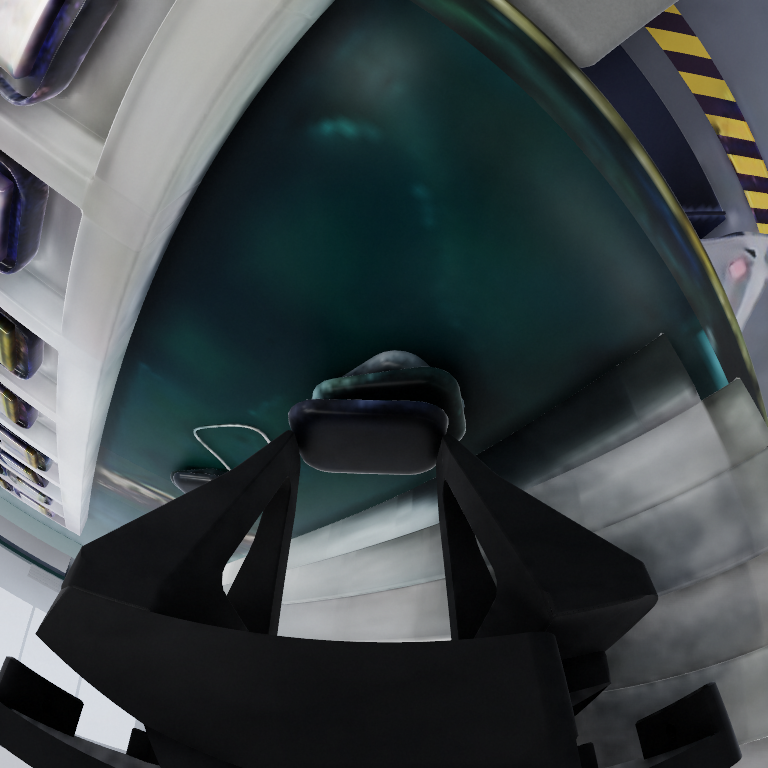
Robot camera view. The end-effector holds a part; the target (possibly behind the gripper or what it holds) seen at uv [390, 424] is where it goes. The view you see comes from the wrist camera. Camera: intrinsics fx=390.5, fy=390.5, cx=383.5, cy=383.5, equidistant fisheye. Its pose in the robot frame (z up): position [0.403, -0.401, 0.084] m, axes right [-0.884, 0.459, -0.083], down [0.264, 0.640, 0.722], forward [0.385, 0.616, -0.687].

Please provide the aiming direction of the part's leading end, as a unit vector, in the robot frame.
[0.02, -0.08, -1.00]

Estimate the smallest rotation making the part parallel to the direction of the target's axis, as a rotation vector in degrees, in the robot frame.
[4, 1, 0]

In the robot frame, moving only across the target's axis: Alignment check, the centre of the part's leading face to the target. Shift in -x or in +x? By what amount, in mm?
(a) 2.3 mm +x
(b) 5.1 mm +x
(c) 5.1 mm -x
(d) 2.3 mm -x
c

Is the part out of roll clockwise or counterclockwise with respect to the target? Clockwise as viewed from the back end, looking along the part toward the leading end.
clockwise

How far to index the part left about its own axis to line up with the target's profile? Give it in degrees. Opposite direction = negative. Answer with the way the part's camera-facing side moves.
15

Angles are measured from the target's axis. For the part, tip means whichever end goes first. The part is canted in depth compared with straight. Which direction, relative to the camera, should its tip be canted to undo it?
Away from the camera

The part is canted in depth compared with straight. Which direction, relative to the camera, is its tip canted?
Toward the camera

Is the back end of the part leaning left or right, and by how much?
Right, 3°

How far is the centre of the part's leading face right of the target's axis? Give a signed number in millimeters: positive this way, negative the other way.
-6.2

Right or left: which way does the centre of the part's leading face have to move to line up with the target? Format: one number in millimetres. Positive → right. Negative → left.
6.2
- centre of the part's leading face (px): (368, 438)
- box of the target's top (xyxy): [306, 377, 463, 459]
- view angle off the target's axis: 52°
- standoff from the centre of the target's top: 6.3 mm
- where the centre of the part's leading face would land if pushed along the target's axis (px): (370, 422)
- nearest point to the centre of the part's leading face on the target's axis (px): (388, 441)
